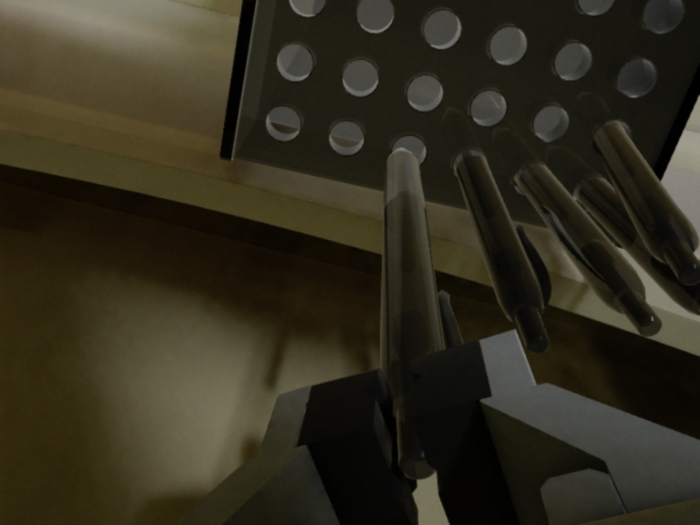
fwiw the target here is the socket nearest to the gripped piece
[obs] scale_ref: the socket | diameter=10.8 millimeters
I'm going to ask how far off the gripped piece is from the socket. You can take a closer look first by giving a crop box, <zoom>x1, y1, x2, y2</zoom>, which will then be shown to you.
<zoom>350, 90, 450, 190</zoom>
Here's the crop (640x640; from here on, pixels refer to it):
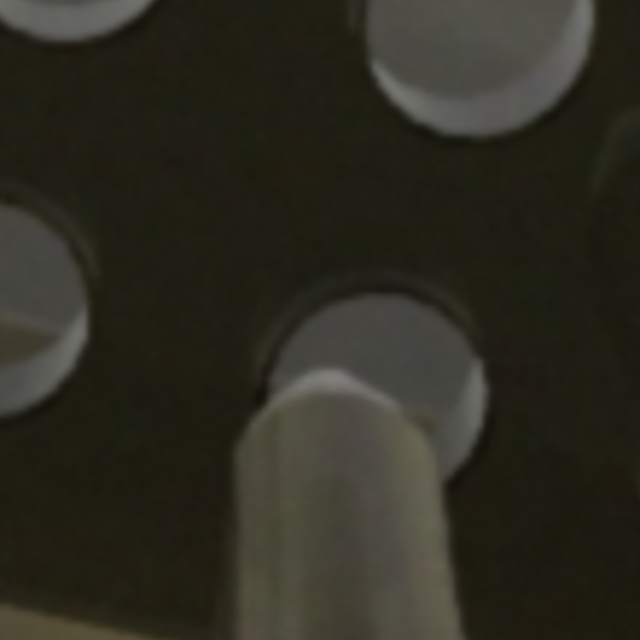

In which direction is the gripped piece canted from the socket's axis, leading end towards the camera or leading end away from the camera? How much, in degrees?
Away, 1°

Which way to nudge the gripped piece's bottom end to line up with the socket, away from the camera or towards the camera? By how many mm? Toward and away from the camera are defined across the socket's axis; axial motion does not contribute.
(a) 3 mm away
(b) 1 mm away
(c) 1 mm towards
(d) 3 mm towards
b

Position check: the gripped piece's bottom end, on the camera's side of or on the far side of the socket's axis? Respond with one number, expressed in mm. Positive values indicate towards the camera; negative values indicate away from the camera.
+1
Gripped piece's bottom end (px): [326, 401]
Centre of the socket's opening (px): [376, 403]
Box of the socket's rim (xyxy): [267, 296, 484, 508]
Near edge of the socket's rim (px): [359, 296]
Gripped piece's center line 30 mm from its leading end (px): [336, 596]
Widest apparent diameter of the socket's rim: 221 px
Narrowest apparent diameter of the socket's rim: 210 px
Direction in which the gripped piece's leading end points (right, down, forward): [0.05, -0.43, 0.90]
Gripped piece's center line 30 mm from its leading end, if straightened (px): [355, 606]
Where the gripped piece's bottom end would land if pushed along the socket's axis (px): [324, 389]
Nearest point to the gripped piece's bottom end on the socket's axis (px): [378, 415]
